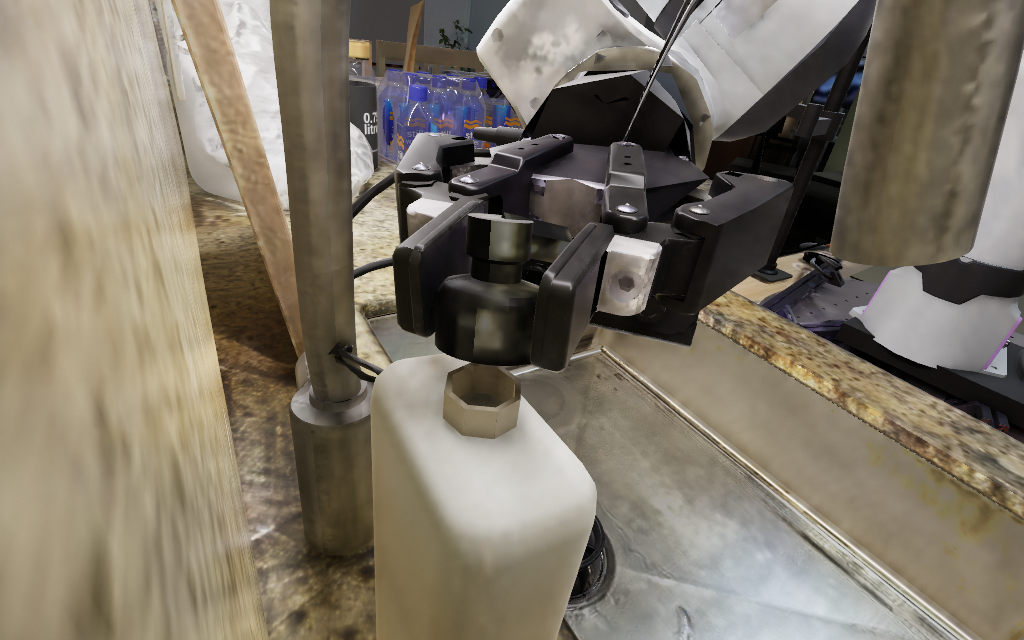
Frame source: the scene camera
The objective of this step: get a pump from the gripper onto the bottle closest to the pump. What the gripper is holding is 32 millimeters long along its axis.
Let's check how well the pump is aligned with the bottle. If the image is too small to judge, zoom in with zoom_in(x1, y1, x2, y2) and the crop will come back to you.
zoom_in(310, 160, 630, 480)
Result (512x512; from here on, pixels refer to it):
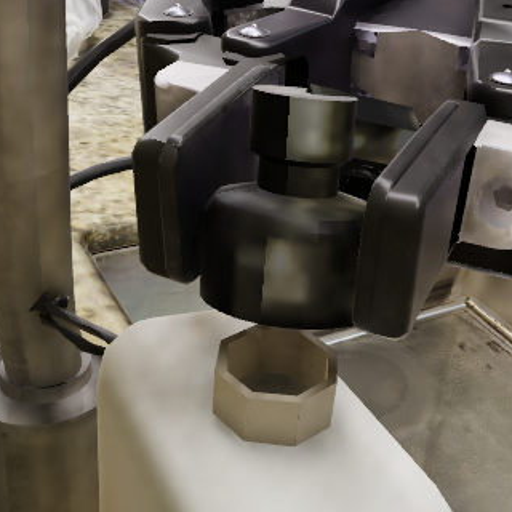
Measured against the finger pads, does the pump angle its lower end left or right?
Right
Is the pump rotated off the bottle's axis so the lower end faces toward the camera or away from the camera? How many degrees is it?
Toward, 12°
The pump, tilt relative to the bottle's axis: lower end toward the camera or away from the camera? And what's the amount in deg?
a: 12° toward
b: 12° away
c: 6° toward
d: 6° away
a
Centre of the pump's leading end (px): [287, 301]
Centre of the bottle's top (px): [277, 360]
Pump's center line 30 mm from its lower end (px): [305, 95]
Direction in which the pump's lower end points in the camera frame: [-0.10, 0.95, 0.31]
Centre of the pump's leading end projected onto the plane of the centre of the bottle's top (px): [280, 361]
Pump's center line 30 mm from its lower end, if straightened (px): [308, 106]
